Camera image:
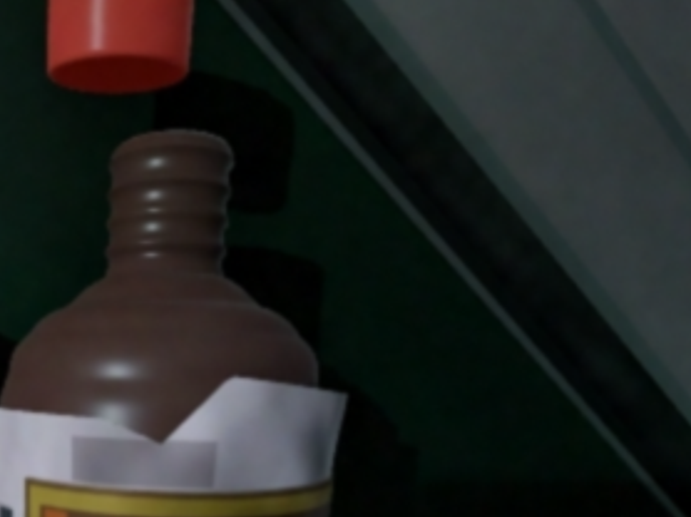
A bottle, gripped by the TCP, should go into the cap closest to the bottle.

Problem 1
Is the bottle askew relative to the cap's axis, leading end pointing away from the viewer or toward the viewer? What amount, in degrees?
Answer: Away, 9°
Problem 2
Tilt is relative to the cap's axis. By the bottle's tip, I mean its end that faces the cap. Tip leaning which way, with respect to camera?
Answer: Away from the camera.
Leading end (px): [171, 150]
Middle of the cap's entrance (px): [116, 76]
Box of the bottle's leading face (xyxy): [111, 128, 232, 169]
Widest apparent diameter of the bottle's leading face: 121 px
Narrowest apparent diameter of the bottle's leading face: 41 px
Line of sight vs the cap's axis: 77°
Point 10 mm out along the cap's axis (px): [114, 135]
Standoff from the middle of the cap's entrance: 13 mm
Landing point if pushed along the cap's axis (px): [177, 68]
